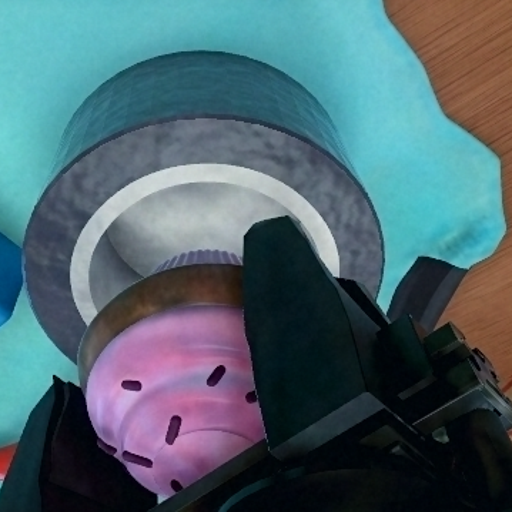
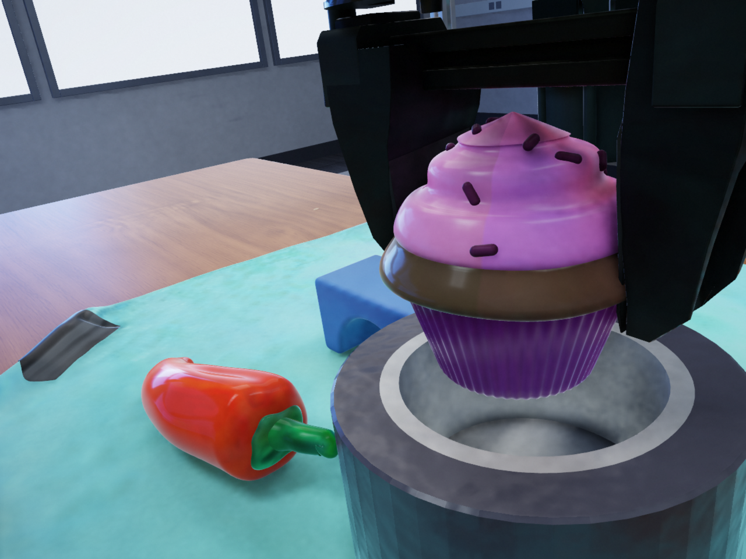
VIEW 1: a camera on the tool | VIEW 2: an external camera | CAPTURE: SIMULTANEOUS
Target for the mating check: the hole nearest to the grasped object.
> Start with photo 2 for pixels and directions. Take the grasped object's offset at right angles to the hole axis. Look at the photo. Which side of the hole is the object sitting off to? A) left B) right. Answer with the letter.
A
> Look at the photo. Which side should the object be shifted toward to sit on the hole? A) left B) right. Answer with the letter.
B
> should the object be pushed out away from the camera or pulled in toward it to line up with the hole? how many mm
pushed out away from the camera, 0.8 mm
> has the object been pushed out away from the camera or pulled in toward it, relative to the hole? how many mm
pulled in toward the camera, 0.8 mm
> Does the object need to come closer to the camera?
No.
